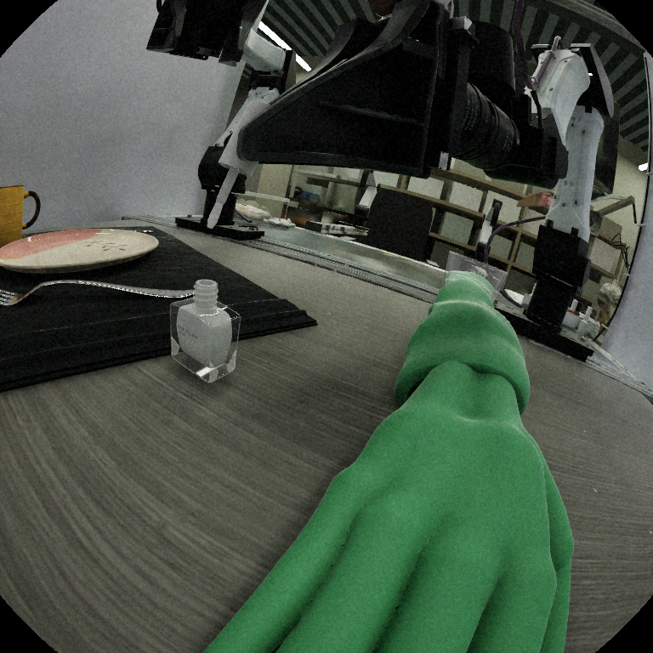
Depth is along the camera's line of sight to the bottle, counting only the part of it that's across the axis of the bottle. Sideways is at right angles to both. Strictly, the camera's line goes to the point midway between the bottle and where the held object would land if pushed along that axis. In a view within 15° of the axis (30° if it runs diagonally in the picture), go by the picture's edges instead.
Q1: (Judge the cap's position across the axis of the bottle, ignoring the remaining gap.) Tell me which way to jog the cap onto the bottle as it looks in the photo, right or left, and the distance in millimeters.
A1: Right, 1 millimeter

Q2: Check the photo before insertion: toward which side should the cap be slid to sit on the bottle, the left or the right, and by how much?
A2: The right, 1 mm

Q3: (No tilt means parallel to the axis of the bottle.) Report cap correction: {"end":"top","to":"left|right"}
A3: {"end":"top","to":"left"}
